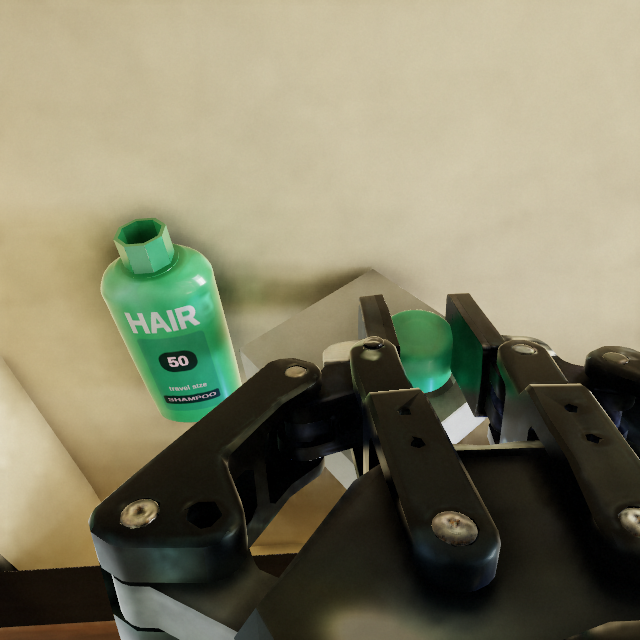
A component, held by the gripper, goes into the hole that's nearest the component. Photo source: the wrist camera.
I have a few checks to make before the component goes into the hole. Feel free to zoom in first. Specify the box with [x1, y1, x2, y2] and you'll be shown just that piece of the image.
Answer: [370, 310, 540, 480]
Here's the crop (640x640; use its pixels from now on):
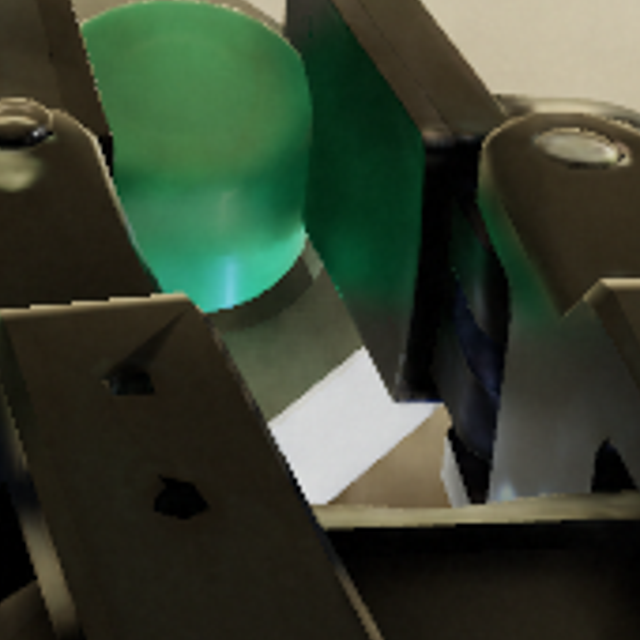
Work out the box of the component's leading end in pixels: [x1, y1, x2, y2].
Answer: [29, 114, 308, 316]
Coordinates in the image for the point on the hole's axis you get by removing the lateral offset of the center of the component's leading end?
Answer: (192, 174)
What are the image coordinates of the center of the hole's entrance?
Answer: (188, 226)
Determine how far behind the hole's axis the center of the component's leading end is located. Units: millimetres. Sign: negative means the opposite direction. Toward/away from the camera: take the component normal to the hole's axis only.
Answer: -4
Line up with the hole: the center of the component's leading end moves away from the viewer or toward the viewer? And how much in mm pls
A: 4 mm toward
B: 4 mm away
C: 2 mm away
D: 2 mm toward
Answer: B
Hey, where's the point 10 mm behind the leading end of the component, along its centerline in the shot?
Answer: (173, 129)
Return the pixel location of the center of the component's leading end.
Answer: (167, 210)
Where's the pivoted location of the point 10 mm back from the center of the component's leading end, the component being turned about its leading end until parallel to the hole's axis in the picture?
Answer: (173, 130)
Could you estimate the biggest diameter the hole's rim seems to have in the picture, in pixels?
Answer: 275
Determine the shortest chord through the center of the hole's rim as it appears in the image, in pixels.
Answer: 205
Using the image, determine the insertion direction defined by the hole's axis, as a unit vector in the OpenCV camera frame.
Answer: [0.07, 0.72, 0.69]
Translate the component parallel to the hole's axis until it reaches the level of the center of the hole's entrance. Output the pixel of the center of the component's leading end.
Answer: (163, 262)
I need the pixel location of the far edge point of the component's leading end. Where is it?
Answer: (175, 113)
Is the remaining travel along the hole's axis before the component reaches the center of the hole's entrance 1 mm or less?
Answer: No
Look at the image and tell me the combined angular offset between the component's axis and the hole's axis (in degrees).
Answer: 1
